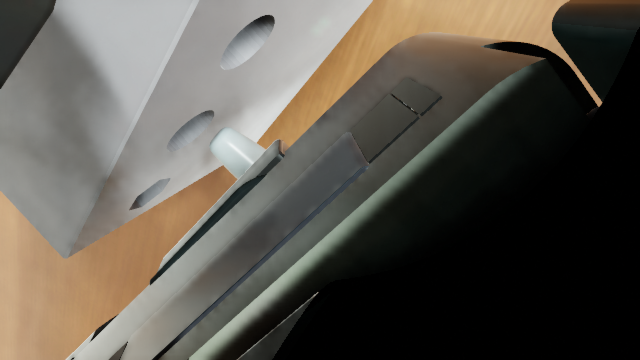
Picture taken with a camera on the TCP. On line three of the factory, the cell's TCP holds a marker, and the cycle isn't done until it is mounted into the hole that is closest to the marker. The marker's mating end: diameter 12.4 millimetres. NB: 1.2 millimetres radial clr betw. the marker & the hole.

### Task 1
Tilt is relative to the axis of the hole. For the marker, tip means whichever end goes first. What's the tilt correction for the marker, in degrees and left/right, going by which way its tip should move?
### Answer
8° right
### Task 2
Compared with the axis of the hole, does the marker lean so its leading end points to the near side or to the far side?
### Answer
Near side
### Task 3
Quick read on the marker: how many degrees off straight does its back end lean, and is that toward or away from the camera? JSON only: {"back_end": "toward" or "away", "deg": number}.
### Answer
{"back_end": "away", "deg": 18}
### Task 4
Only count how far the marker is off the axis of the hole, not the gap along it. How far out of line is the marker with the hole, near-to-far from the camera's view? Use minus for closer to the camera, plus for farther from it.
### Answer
+3 mm
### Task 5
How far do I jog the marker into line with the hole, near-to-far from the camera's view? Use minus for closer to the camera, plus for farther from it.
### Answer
-3 mm
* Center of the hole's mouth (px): [191, 131]
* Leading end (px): [216, 135]
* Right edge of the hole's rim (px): [213, 111]
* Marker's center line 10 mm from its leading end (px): [246, 160]
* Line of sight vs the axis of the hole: 73°
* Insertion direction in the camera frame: [-0.68, -0.73, 0.00]
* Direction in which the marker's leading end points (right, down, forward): [-0.72, -0.62, -0.32]
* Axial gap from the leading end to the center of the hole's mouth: 4 mm
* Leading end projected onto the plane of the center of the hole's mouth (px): [205, 123]
